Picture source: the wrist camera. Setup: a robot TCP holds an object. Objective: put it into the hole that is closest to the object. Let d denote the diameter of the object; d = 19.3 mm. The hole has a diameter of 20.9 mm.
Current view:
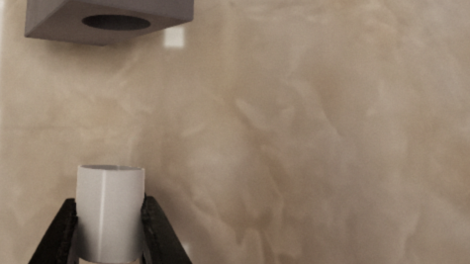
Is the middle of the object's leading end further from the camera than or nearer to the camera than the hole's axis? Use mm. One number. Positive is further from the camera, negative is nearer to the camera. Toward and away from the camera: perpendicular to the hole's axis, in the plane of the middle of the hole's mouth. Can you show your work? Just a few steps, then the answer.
Leading end at [111, 167], hole at [116, 23]
Gap along the axis ≈ 42.5 mm
Pushed straight in, it lands at [118, 24]
Its miss has a component of 1.1 px further from the camera
Scale that way ≈ 0.73 px/mm
Offset = 1.1 / 0.73 = 1.5 mm
Answer: +1.5
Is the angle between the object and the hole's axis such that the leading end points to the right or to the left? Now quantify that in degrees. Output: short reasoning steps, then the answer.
Leading end at [111, 167]
20 mm back along its center line: [108, 244]
If it were straight, that would be at [107, 239]
The difference has a component of 0.7 px to the right
At about 3.58 px/mm, that's 0.7 / 3.58 = 0.2 mm
Its rear end leans asin(0.2 / 20) = 1° that way, so its leading end points to the left
Answer: 1 degree left
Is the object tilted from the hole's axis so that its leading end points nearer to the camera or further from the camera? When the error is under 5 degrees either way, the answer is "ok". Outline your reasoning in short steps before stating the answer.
If it were straight, the object would be seen about 103° from end-on
It's seen about 94° from end-on
Its rear end leans 103 - 94 = 9° nearer to the camera, so its leading end points further from the camera
Answer: further
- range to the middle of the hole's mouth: 9.4 cm
